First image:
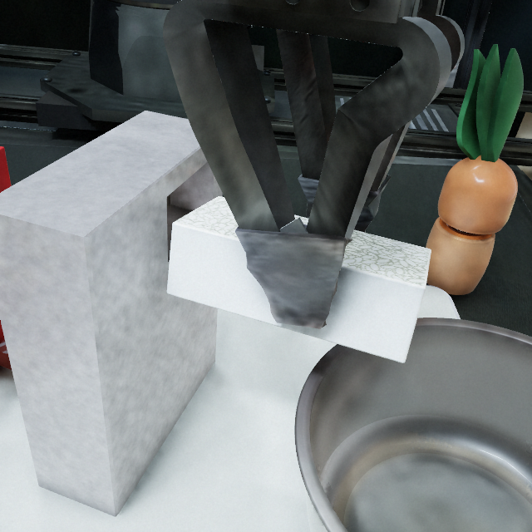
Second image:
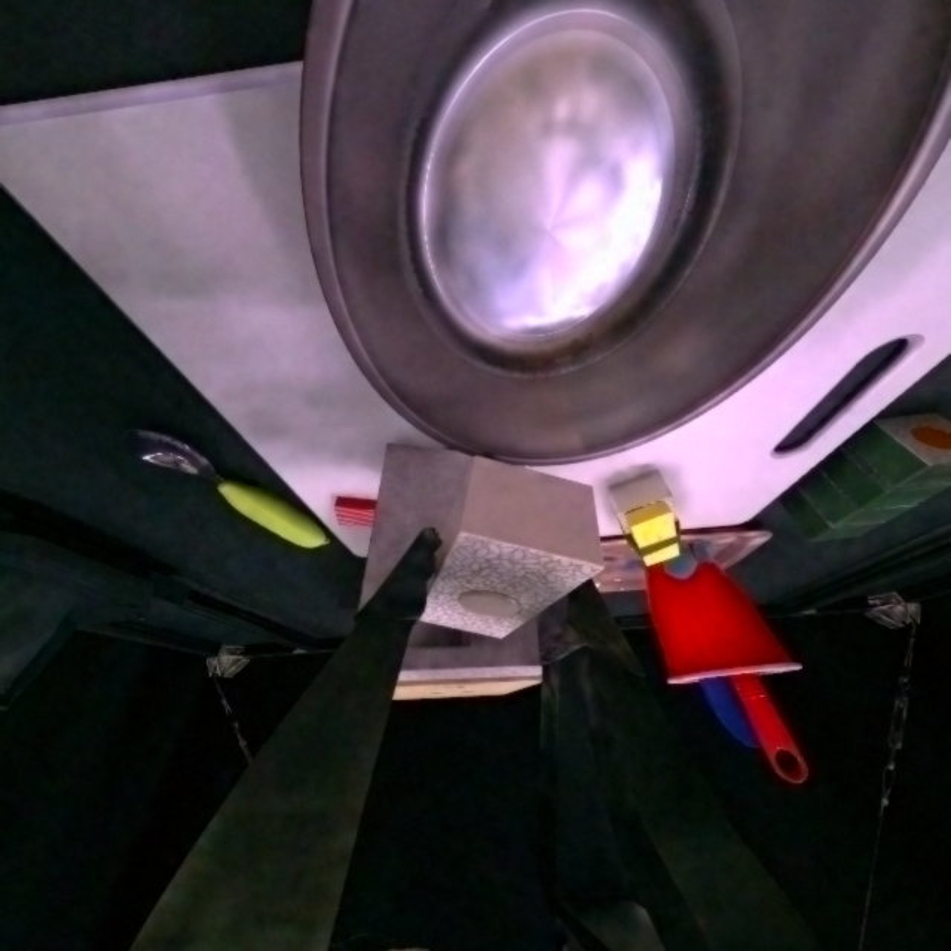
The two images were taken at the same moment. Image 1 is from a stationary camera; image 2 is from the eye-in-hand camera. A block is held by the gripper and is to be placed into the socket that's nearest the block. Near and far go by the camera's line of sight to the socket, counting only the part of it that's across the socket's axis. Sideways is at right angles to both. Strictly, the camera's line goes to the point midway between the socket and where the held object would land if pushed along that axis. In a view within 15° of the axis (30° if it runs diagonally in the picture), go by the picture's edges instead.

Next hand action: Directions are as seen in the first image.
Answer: Twist the block 11 degrees counterclockwise, as seen from its back end. Shift the block 11 mm up in the image and 10 mm away from the camera. Then guide it straight in.
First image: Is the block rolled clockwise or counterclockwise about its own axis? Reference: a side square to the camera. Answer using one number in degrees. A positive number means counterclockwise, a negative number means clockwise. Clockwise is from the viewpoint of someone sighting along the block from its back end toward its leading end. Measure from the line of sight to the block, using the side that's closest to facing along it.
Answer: 23
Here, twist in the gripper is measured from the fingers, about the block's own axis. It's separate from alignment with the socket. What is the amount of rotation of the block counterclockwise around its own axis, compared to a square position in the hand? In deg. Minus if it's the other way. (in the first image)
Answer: -3
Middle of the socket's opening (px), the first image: (192,207)
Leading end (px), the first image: (193,241)
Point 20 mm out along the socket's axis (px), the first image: (248,221)
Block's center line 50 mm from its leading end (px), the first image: (349,282)
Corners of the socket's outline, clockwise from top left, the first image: (166,196), (214,155), (212,215), (167,262)
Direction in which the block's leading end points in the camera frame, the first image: [-0.94, -0.25, 0.24]
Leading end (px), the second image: (463,599)
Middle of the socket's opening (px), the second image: (427,614)
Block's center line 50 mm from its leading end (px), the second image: (500,544)
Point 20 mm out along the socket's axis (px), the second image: (433,598)
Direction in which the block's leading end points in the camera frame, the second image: [-0.23, 0.61, 0.75]
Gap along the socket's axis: 7 mm
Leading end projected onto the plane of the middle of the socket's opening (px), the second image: (460,604)
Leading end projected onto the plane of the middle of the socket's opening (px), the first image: (173,236)
